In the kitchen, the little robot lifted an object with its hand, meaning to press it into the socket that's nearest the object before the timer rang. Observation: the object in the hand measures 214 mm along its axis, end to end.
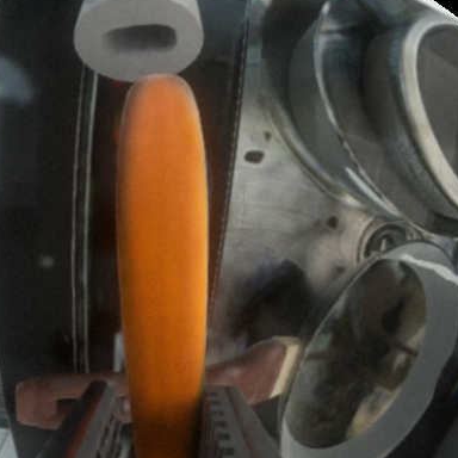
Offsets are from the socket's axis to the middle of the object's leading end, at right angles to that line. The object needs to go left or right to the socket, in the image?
Left
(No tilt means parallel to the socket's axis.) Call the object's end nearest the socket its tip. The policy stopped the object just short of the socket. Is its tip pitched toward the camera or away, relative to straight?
Its tip is pitched toward the camera.
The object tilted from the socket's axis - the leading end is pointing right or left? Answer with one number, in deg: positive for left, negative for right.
+1
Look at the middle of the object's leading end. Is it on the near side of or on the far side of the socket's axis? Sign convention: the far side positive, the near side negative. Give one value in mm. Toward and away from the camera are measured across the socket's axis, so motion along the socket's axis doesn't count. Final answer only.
+0.1
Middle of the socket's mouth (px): (138,41)
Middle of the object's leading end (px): (159,80)
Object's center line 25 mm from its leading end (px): (162,180)
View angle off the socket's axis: 32 degrees
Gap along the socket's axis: 17.5 mm
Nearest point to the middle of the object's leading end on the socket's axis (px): (136,79)
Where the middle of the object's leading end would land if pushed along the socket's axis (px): (158,41)
